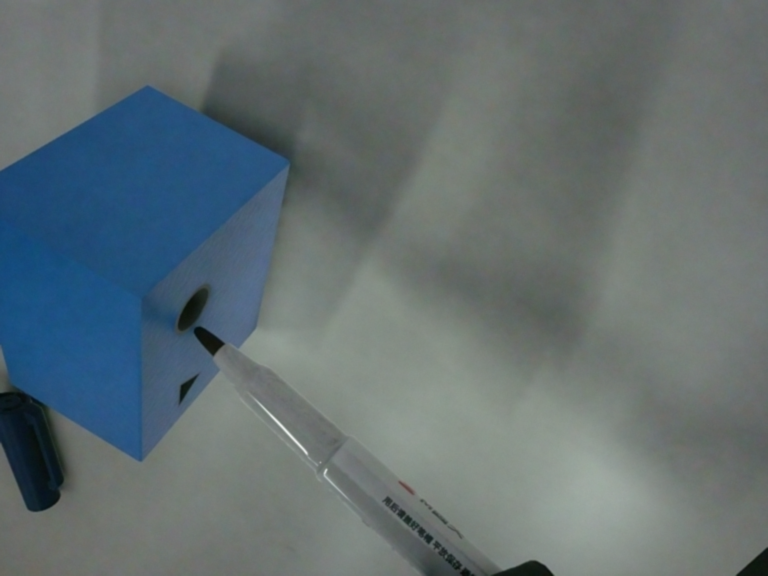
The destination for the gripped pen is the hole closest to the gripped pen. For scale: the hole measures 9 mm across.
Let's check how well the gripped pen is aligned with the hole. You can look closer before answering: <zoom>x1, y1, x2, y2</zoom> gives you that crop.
<zoom>150, 280, 340, 470</zoom>
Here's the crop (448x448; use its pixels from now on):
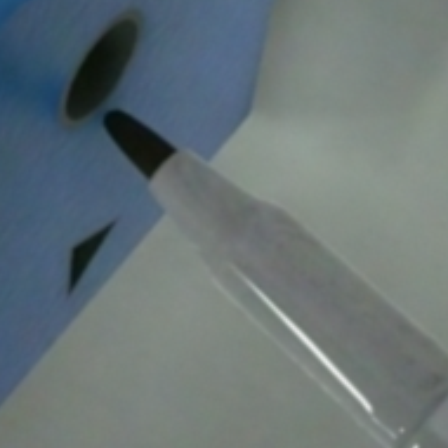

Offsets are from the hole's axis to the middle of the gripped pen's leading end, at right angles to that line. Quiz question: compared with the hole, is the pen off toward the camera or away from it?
Away from it

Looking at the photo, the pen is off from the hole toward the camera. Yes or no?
No

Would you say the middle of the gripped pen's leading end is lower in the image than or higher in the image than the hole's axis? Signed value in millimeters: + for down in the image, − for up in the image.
2.8

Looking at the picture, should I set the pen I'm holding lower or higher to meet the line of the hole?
higher

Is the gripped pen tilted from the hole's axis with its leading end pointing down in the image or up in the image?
up

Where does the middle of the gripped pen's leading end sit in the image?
(107, 113)

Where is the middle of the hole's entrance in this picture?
(102, 69)

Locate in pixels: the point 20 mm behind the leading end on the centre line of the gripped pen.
(285, 277)

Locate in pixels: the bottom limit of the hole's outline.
(70, 119)

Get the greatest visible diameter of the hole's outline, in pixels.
118

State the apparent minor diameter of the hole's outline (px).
39

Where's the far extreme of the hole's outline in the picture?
(118, 79)

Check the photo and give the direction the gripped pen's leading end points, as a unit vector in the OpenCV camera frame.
[-0.75, -0.64, 0.14]

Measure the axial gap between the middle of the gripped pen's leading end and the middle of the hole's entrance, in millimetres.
0.2

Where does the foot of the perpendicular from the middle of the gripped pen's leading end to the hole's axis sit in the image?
(103, 70)

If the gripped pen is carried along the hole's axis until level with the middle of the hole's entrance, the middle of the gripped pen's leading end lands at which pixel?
(105, 112)
